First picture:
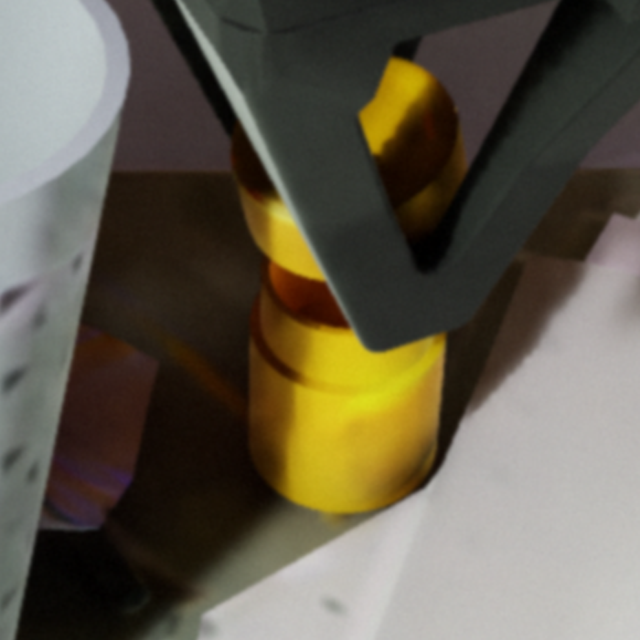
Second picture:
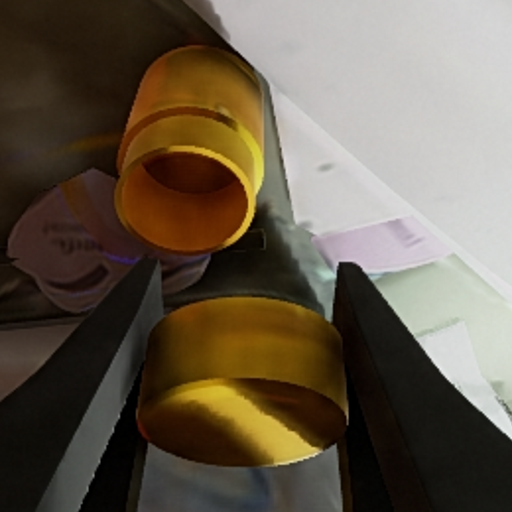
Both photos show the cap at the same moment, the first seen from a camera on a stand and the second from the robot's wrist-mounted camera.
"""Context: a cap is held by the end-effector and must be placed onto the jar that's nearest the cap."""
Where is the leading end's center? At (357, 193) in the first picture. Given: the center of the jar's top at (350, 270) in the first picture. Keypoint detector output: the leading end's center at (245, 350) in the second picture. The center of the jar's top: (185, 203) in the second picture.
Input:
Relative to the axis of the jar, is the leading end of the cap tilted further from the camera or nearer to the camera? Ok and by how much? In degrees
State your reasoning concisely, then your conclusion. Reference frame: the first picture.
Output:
Leading end at (357, 193)
10 mm back along its center line: (344, 139)
If it were straight, that would be at (360, 134)
The difference has a component of 4.9 px nearer to the camera
At about 5.52 px/mm, that's 4.9 / 5.52 = 0.9 mm
Its back end leans asin(0.9 / 10) = 5° that way, so its leading end points further from the camera
So: 5 deg further

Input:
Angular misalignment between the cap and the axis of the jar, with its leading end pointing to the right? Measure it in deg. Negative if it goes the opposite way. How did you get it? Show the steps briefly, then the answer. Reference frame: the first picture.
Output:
Leading end at (357, 193)
10 mm back along its center line: (344, 139)
If it were straight, that would be at (360, 134)
The difference has a component of 15.1 px to the left
At about 8.17 px/mm, that's 15.1 / 8.17 = 1.8 mm
Its back end leans asin(1.8 / 10) = 10° that way, so its leading end points to the right
So: +10

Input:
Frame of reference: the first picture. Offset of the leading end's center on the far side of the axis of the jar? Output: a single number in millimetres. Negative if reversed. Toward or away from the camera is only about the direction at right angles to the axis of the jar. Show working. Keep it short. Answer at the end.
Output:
The first picture: leading end at (357, 193), jar at (350, 270)
The second picture: leading end at (245, 350), jar at (185, 203)
Let g be the gap along the axis, d the offset away from the first picture's camera, and s the offset to the right in the first picture
s ≈ 0.4 mm
In the first picture it looks 9.6 mm out along the axis: 0.71 g + 0.71 d = 9.6
In the second picture it looks 12.1 mm across the axis (right is positive): -0.94 d + 0.33 s = 12.1
Solving: g = 26.3 mm, d = -12.7 mm
So: -12.7

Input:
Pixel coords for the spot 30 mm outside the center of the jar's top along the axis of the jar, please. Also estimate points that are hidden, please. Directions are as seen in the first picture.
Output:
(358, 104)

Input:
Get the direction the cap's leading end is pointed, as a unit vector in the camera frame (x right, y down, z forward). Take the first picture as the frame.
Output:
[0.12, 0.61, 0.79]

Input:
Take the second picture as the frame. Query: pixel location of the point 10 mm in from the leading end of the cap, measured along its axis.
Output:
(242, 420)

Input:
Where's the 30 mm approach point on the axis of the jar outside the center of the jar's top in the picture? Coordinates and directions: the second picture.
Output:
(162, 344)

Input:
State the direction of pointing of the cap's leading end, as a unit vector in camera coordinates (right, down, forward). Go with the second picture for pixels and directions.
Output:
[-0.01, -0.66, 0.75]

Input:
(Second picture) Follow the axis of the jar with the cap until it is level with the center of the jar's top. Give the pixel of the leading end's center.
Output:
(249, 229)

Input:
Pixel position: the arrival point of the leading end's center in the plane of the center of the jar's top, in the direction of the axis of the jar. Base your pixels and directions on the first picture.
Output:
(350, 338)

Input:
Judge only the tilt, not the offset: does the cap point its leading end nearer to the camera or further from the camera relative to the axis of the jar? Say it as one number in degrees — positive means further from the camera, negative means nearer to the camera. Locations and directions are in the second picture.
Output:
-12

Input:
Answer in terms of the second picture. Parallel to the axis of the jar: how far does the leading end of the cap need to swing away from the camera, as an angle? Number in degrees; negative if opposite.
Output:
+12

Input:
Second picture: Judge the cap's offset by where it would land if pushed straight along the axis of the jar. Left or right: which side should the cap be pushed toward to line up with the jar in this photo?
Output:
left
